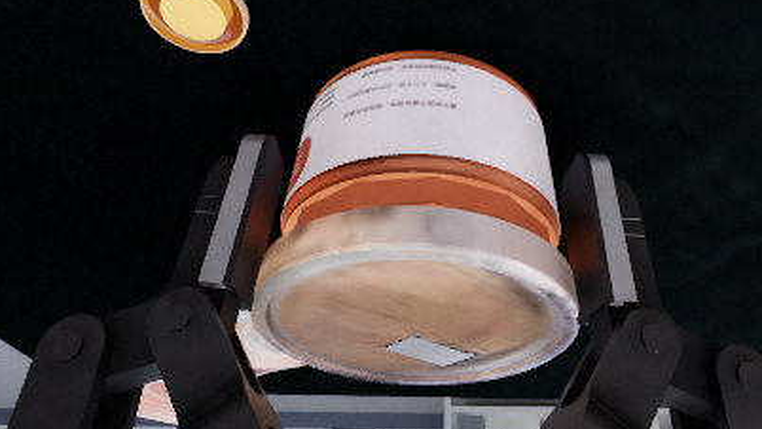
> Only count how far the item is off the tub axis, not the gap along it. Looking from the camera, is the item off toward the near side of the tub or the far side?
Near side

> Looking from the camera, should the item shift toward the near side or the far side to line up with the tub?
Far side

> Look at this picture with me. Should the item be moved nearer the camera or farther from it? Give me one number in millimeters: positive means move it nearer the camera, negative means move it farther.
-4 mm
